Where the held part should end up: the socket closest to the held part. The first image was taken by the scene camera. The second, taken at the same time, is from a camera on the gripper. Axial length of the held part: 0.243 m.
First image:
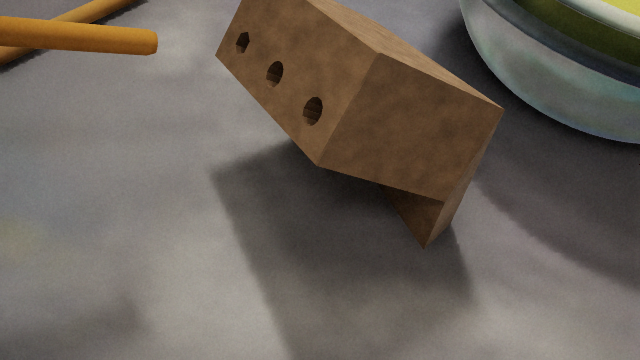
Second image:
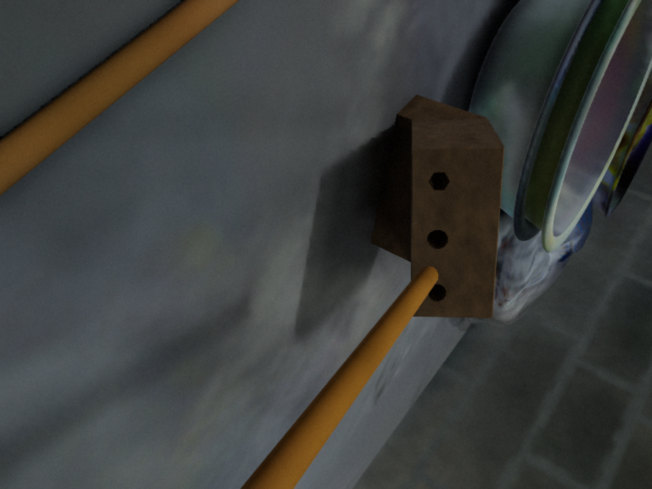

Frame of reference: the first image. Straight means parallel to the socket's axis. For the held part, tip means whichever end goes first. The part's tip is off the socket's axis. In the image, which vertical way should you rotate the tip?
Down

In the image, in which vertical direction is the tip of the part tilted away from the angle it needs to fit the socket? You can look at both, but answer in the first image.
Up

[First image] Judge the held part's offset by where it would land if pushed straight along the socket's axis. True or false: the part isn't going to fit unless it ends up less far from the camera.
True

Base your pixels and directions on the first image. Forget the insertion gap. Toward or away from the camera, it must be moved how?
Toward the camera

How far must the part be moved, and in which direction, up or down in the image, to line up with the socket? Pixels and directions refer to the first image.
3.2 mm up

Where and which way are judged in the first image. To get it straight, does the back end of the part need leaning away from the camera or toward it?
Toward the camera

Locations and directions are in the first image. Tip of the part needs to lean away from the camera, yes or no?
Yes

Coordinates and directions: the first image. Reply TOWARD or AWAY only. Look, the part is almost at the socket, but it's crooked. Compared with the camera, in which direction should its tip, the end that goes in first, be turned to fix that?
AWAY
